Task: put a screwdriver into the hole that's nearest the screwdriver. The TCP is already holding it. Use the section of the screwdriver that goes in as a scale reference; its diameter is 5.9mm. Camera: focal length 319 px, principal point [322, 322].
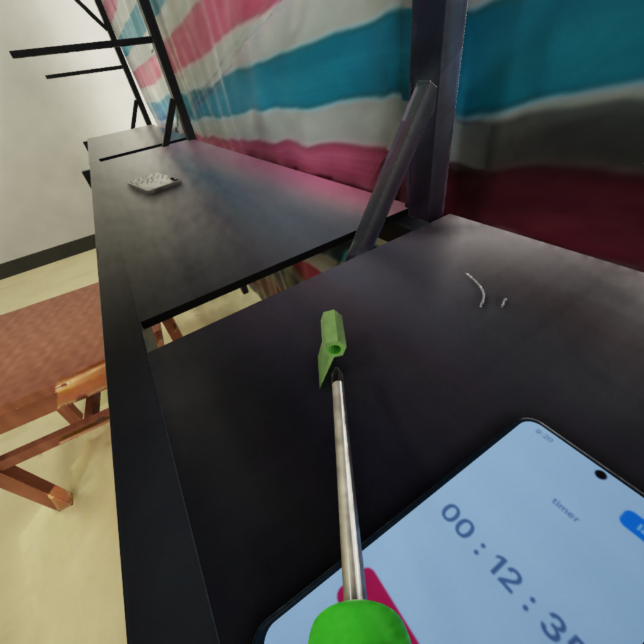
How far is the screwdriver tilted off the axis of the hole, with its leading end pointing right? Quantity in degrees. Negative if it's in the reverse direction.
1
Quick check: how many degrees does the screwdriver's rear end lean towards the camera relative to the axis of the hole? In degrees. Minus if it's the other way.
15
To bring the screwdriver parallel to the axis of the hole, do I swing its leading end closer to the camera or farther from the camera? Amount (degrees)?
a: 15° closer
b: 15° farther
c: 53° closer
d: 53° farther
a
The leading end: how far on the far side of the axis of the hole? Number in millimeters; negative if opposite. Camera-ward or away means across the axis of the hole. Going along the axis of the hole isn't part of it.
-5.6
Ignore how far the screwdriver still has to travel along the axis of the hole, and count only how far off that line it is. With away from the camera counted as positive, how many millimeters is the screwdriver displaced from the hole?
-5.6 mm
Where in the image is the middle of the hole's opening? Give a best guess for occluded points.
[334, 349]
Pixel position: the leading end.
[336, 367]
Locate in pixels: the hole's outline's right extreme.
[340, 348]
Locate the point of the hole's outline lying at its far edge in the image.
[335, 354]
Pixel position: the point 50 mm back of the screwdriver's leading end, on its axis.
[341, 436]
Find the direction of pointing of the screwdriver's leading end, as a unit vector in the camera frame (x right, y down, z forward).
[0.00, -0.41, 0.91]
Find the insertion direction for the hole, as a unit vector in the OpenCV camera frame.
[-0.05, -0.63, 0.77]
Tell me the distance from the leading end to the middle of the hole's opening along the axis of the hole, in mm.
19.8 mm
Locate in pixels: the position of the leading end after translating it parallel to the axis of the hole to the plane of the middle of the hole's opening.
[333, 342]
